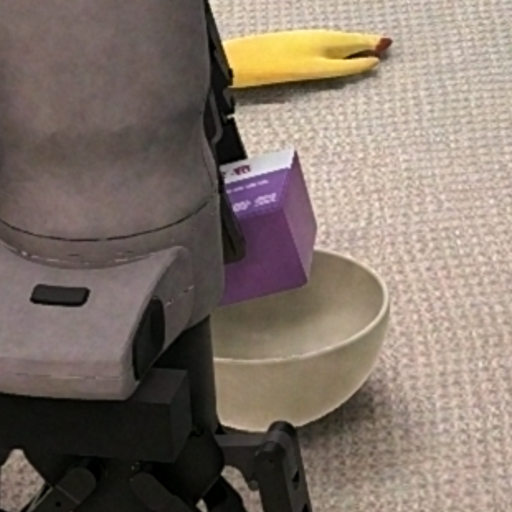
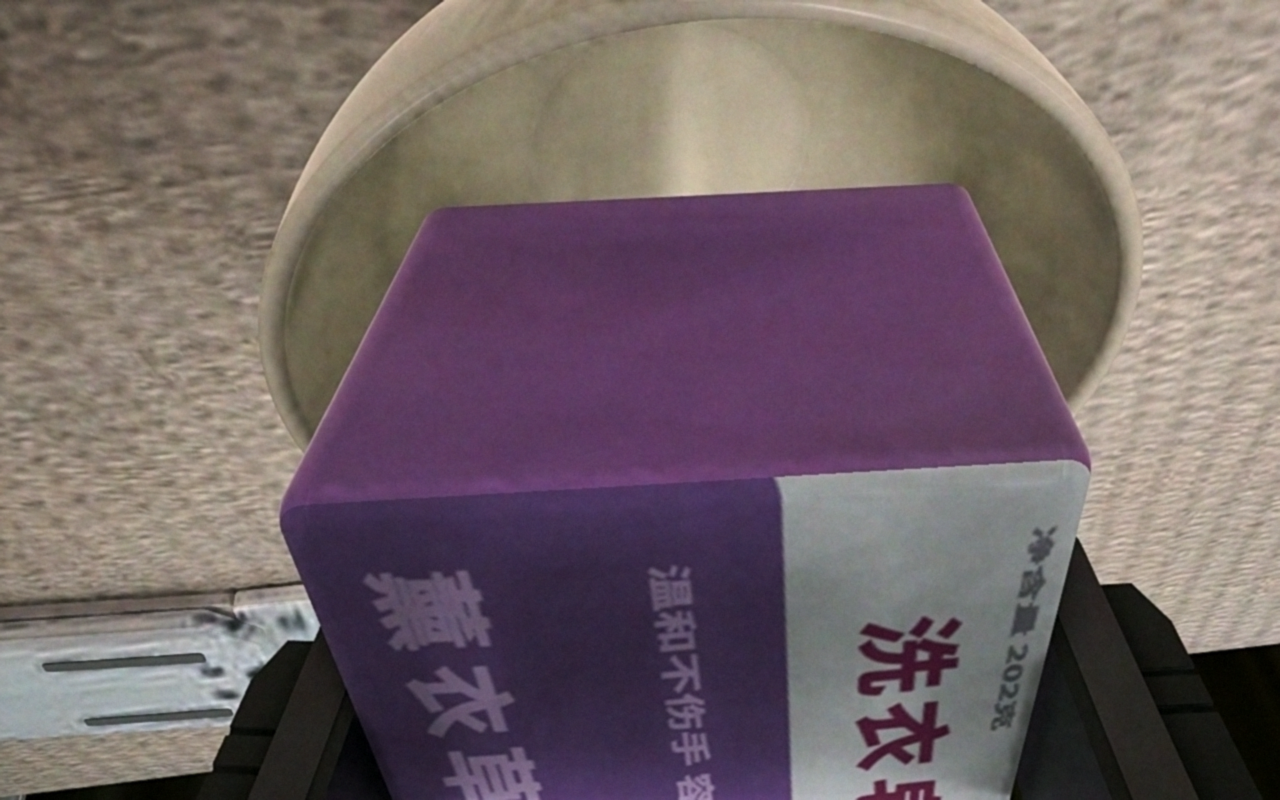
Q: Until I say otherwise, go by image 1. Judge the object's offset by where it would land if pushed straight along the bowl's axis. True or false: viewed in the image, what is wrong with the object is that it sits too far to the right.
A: False

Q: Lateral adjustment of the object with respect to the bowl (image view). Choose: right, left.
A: Right

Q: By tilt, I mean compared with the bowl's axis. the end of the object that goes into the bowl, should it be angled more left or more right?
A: left

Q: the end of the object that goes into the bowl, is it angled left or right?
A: right
